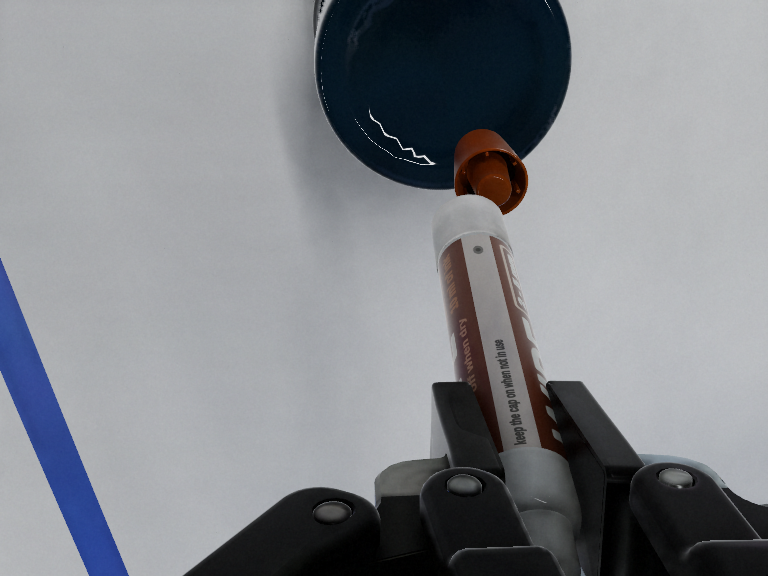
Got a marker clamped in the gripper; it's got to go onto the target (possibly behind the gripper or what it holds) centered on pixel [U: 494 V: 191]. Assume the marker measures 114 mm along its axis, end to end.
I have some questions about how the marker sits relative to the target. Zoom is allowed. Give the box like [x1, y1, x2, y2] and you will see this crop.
[380, 130, 550, 300]
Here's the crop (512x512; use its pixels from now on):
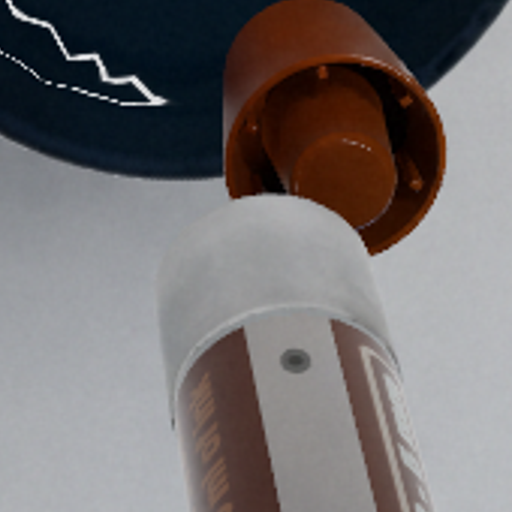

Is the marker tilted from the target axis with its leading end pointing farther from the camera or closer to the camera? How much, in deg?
Closer, 10°

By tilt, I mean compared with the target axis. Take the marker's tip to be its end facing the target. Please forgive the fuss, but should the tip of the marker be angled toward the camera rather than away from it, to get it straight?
No

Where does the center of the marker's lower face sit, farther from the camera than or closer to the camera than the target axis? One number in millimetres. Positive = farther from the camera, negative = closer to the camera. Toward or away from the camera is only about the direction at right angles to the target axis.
+3.8

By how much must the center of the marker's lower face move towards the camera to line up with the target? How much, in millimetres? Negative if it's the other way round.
+3.8

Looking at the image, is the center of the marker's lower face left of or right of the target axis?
Left
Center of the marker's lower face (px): (262, 287)
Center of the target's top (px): (344, 185)
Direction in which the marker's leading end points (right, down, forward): [-0.04, -0.60, 0.80]
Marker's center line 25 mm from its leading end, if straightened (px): (297, 420)
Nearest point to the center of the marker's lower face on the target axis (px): (354, 212)
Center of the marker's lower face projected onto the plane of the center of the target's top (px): (254, 259)
